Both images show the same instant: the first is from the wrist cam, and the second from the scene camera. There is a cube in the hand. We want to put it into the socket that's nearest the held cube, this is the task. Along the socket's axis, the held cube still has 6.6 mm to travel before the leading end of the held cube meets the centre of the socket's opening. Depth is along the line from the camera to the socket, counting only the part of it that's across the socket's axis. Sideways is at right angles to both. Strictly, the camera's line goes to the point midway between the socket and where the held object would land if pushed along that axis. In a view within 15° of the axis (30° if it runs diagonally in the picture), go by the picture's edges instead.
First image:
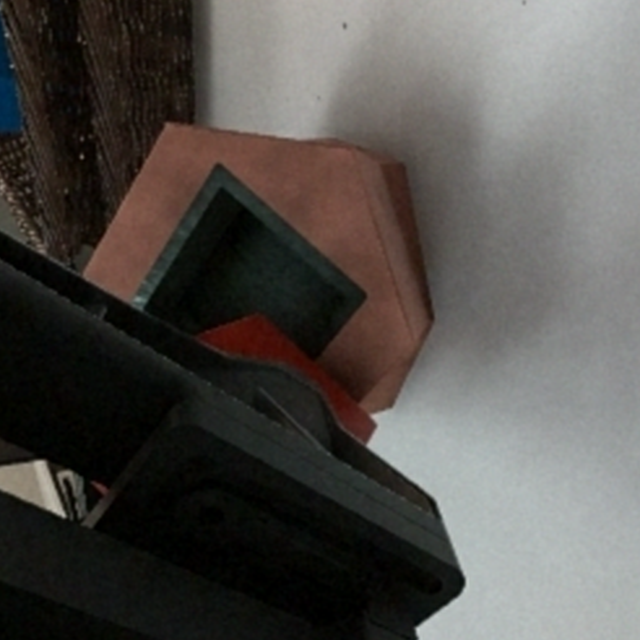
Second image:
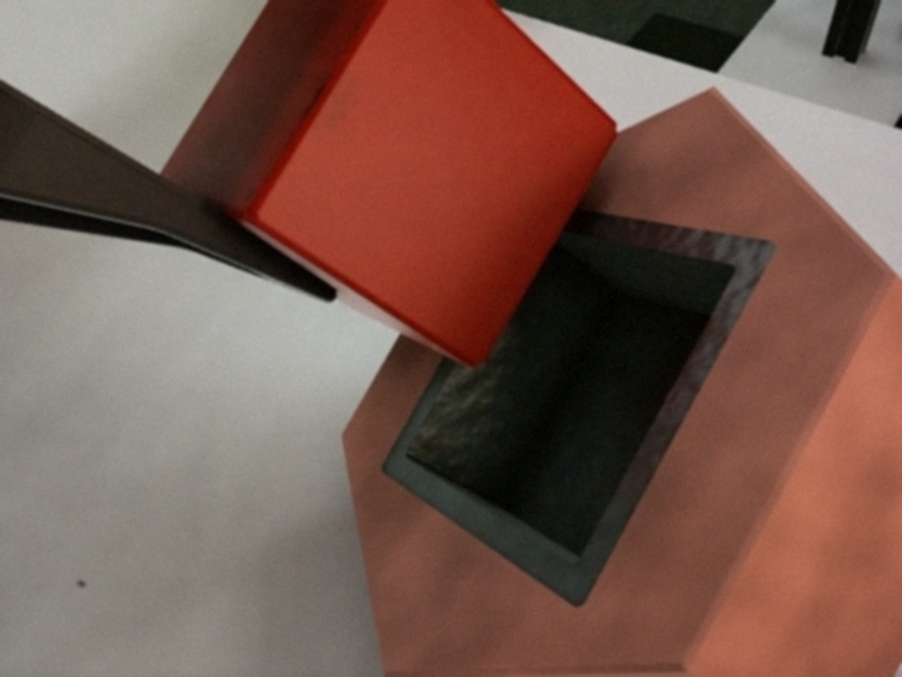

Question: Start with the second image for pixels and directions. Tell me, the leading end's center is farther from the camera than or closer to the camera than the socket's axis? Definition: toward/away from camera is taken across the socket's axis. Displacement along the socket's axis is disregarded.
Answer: Farther
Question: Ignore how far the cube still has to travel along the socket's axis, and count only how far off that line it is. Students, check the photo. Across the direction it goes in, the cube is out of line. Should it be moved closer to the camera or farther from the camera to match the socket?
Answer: Closer
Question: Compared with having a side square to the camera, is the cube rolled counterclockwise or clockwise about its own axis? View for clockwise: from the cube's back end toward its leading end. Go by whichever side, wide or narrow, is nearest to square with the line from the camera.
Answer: Counterclockwise
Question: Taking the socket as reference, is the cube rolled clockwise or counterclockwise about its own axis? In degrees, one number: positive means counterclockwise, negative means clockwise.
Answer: -1
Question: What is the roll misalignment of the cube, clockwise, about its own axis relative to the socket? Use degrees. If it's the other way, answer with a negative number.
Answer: +1
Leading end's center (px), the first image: (271, 422)
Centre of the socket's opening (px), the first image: (237, 305)
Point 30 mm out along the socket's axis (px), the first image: (195, 318)
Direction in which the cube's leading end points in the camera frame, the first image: [0.30, -0.31, 0.90]
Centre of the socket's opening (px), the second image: (552, 371)
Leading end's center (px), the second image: (476, 228)
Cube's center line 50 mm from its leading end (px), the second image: (272, 71)
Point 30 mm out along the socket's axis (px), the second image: (425, 285)
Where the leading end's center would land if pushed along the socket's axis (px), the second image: (498, 245)
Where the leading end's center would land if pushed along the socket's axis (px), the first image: (277, 416)
